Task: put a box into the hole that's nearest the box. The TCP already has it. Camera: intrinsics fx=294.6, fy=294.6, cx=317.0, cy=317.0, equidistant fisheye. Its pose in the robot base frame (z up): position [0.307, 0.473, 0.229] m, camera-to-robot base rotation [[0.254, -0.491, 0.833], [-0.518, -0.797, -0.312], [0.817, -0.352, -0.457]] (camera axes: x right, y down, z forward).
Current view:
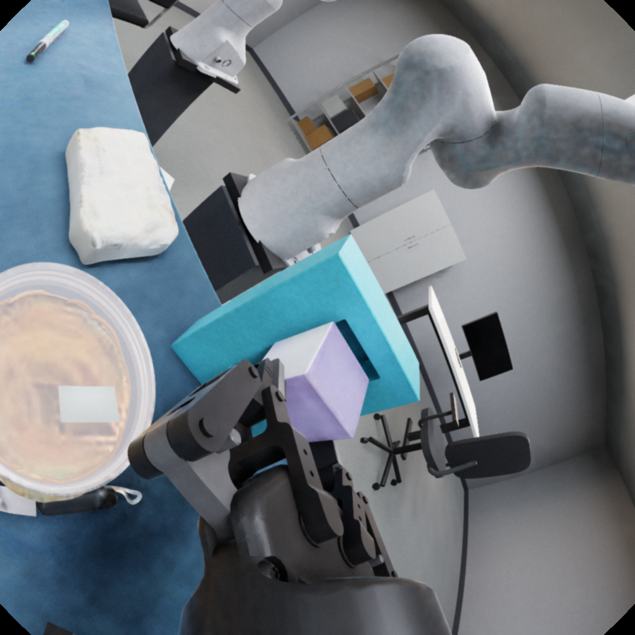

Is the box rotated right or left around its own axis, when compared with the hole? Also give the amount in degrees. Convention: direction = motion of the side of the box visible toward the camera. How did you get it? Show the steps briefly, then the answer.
Across its leading end, its midline runs from x=302, y=332 to x=339, y=386
Matched to the hole, that would run from x=301, y=332 to x=339, y=386
So it's rolled about 0°
Answer: 0 degrees

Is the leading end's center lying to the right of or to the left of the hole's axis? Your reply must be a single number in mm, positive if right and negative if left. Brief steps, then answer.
Leading end at x=321, y=360, hole at x=331, y=361
Gap along the axis ≈ 2.4 mm
Pushed straight in, it lands at x=322, y=358
Its miss has a component of 9.4 px left
Scale that way ≈ 1.44 px/mm
Offset = 9.4 / 1.44 = 6.5 mm
Answer: -6.5

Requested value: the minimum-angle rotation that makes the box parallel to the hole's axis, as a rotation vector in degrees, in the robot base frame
[0, 4, 0]

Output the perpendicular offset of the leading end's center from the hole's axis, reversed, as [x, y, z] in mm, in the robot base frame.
[0.0, -4.4, 4.8]

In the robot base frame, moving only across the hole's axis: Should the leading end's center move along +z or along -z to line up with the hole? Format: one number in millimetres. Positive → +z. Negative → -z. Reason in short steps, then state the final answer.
Move right ≈ 6.5 mm, along [0.00, -0.73, 0.68]
Move to the far side ≈ -0.5 mm, along [0.00, -0.68, -0.73]
z: 6.5 × 0.68 + -0.5 × -0.73 = 4.8 mm
Answer: 4.8

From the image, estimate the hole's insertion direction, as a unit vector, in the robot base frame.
[1.00, 0.00, 0.00]

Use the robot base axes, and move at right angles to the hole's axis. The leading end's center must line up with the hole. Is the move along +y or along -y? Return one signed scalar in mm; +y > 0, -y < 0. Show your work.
Move right ≈ 6.5 mm, along [0.00, -0.73, 0.68]
Move to the far side ≈ -0.5 mm, along [0.00, -0.68, -0.73]
y: 6.5 × -0.73 + -0.5 × -0.68 = -4.4 mm
Answer: -4.4

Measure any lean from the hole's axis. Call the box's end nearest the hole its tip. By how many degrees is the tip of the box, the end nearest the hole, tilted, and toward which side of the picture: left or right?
3° to the right
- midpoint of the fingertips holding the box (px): x=293, y=407
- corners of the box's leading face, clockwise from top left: x=274, y=342, x=333, y=320, x=370, y=379, x=311, y=392
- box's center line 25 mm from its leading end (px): x=309, y=385
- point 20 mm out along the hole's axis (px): x=324, y=380
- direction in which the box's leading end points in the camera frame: [0.31, -0.51, 0.80]
